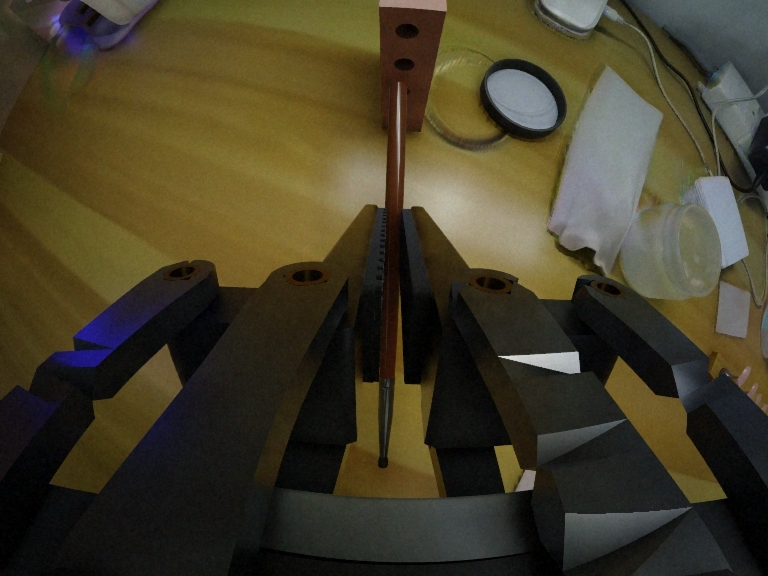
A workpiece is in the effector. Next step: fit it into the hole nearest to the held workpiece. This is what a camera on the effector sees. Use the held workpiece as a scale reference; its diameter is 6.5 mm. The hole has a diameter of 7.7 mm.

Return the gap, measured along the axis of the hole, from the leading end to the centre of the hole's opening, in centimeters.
0.80 cm
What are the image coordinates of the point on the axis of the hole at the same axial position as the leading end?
[403, 80]
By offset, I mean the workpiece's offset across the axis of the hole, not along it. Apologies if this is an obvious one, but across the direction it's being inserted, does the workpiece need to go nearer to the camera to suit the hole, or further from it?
nearer
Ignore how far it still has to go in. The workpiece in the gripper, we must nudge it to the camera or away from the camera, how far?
To the camera, 2.6 mm.
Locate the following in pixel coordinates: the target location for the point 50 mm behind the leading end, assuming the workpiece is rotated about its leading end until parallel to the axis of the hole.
[391, 208]
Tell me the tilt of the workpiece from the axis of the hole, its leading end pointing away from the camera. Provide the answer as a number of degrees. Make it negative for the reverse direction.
-8
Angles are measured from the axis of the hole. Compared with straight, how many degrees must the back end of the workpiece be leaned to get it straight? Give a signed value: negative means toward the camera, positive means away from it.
-8°
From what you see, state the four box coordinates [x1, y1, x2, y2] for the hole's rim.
[394, 58, 414, 70]
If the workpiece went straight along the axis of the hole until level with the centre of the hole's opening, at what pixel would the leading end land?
[399, 68]
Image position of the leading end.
[398, 84]
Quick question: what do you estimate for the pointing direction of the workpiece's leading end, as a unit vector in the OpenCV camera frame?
[0.04, -0.99, -0.11]
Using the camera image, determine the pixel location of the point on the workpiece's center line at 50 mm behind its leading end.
[393, 212]
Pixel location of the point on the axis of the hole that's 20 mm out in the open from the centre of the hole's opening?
[402, 106]
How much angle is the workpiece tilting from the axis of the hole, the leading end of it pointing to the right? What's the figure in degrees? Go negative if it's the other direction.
-1
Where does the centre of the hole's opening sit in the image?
[404, 64]
